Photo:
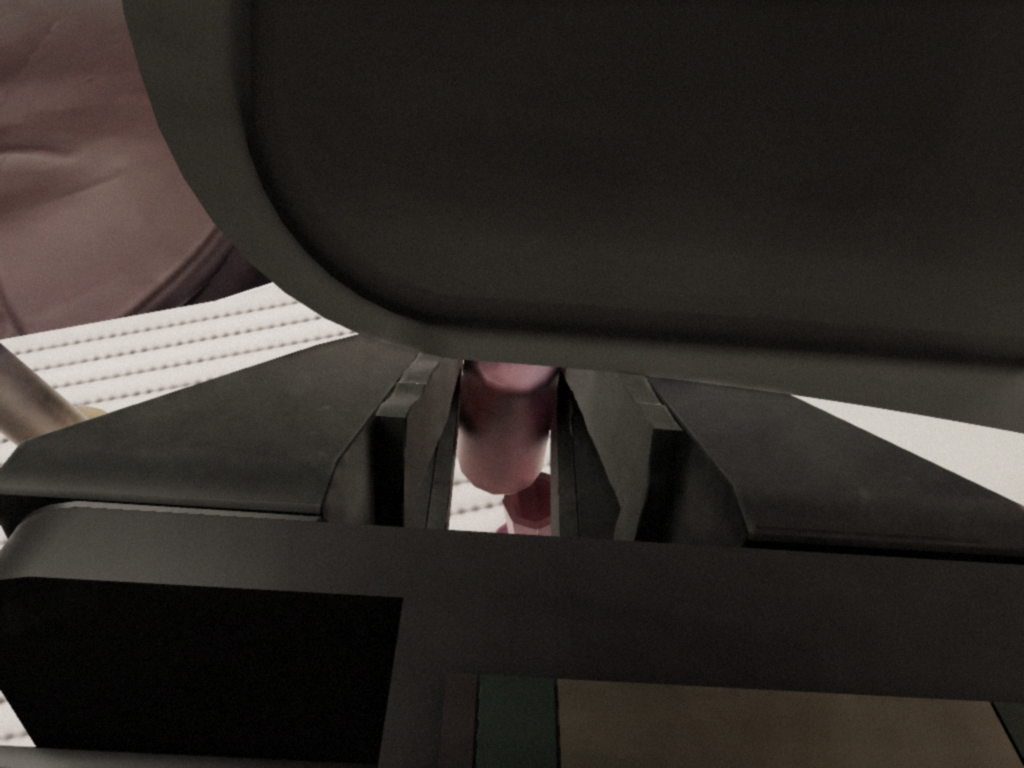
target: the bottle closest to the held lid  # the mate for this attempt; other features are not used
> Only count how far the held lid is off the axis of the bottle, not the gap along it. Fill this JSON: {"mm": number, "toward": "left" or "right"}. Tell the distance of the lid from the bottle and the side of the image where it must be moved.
{"mm": 5.1, "toward": "right"}
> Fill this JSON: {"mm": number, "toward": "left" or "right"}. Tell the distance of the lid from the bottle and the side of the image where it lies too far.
{"mm": 5.1, "toward": "left"}
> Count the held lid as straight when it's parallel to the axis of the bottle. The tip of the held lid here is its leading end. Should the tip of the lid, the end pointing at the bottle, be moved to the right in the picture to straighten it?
Yes
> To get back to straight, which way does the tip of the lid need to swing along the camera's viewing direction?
Toward the camera
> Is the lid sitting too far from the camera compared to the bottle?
Yes
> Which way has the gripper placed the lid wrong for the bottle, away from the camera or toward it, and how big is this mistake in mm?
Away from the camera, 4.9 mm.
